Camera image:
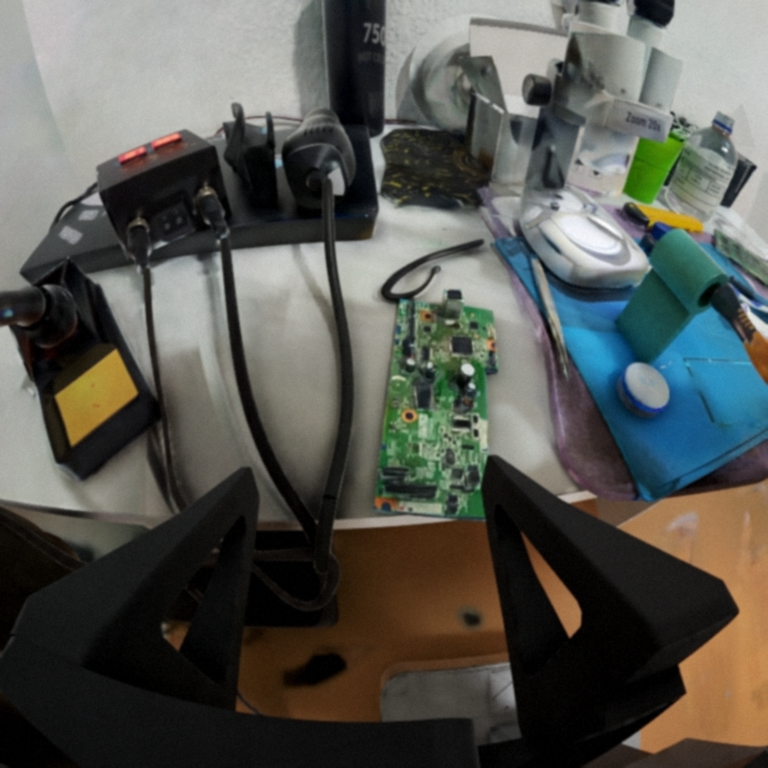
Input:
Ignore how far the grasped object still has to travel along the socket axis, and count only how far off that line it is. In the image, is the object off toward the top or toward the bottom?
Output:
Top
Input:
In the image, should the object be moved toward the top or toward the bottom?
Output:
Bottom
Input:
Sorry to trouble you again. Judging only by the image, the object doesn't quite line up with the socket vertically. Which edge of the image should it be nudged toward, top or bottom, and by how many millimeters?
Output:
Bottom, 5.5 mm
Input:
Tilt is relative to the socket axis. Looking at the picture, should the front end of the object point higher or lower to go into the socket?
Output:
lower
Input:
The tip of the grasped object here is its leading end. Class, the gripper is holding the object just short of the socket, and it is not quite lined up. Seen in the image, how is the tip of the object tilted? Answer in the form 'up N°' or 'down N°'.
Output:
up 3°
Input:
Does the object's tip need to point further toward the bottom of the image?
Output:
Yes
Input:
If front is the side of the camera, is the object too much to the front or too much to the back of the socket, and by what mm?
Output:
Too much to the front, 5.0 mm.
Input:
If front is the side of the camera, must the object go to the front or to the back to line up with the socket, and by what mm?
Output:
To the back, 5.0 mm.
